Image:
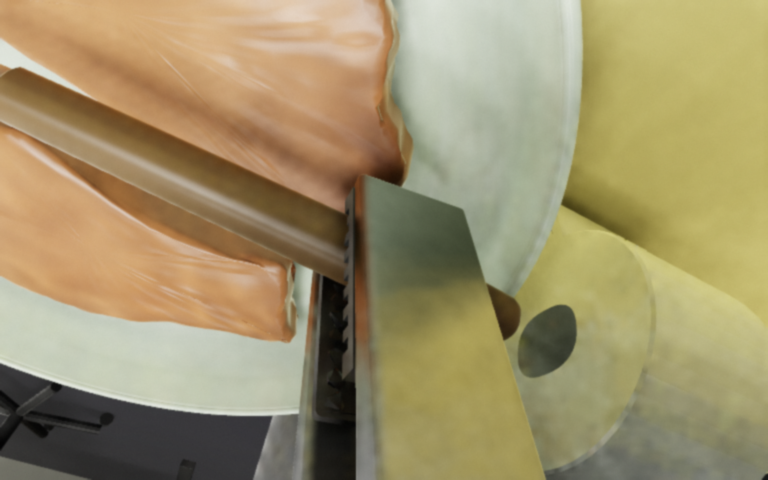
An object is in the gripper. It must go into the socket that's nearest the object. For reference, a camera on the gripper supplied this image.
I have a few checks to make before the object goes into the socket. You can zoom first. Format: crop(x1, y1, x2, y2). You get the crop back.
crop(310, 120, 670, 480)
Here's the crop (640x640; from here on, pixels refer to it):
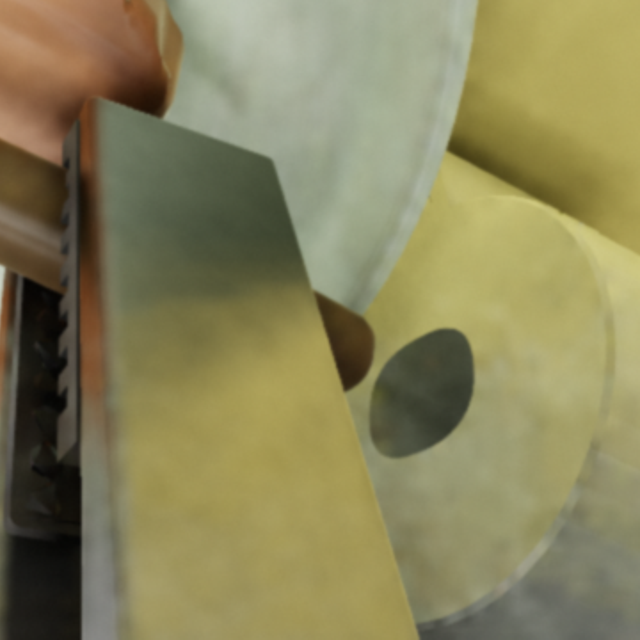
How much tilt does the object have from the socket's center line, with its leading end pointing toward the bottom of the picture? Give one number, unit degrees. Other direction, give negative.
0
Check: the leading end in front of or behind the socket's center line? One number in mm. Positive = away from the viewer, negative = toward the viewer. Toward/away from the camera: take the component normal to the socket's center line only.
1.8
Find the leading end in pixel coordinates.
(353,366)
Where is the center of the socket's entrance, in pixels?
(418,392)
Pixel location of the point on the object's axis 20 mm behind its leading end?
(211,301)
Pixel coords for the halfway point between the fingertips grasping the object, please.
(135,204)
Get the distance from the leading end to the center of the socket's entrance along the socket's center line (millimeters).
8.4
